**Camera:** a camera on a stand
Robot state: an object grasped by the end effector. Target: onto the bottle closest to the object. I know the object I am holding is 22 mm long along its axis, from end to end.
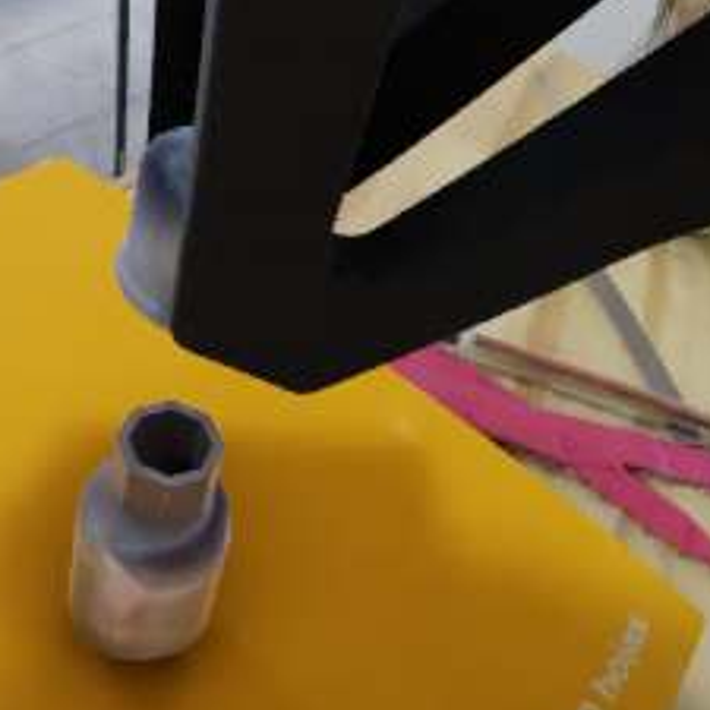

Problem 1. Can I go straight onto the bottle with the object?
Not yet. Swing the object's back end 4.6° left, pivoting on its lower end. Then push it straight on.
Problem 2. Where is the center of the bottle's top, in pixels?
(170, 441)
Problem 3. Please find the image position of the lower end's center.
(202, 281)
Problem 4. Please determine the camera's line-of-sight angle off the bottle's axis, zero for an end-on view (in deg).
39.1°
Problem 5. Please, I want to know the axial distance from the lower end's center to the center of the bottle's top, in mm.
24 mm
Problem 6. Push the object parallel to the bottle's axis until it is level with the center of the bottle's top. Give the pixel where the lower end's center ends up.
(173, 438)
